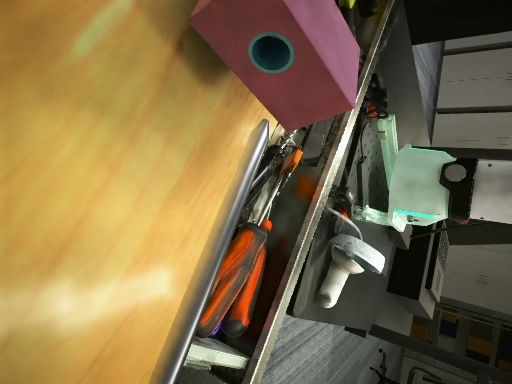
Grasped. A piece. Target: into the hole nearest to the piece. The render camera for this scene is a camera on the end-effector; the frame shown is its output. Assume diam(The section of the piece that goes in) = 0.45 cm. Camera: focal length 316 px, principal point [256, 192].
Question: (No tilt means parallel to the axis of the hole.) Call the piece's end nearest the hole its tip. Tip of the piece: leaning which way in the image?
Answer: Right
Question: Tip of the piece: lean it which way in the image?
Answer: Left
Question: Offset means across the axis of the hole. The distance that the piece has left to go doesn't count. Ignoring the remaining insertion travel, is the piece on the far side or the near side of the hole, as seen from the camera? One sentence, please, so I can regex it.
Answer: It is on the far side.
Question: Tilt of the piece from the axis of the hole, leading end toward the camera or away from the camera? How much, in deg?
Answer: 10.3° toward
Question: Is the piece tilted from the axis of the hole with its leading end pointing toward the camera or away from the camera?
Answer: Toward
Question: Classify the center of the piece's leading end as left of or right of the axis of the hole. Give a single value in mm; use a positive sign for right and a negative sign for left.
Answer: 3.1
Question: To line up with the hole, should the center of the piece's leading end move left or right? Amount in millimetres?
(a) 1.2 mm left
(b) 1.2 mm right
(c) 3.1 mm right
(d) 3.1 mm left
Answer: d
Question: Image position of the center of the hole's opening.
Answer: [270, 54]
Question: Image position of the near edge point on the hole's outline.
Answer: [275, 36]
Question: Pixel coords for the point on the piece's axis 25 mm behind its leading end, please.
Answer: [223, 225]
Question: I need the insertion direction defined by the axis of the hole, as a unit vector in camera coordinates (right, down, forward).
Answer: [0.21, -0.84, 0.49]
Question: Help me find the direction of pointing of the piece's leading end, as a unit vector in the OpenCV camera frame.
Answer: [0.34, -0.88, 0.33]
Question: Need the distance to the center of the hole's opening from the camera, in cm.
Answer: 8.6 cm
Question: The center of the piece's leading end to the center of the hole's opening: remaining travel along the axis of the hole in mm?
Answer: 20.6 mm
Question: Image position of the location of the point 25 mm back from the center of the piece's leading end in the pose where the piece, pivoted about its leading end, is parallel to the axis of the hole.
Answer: [238, 222]
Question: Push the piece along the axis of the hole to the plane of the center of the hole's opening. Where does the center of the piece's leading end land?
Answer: [282, 60]
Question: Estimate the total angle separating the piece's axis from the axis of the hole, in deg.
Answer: 11.9
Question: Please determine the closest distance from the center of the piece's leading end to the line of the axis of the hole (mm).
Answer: 3.2
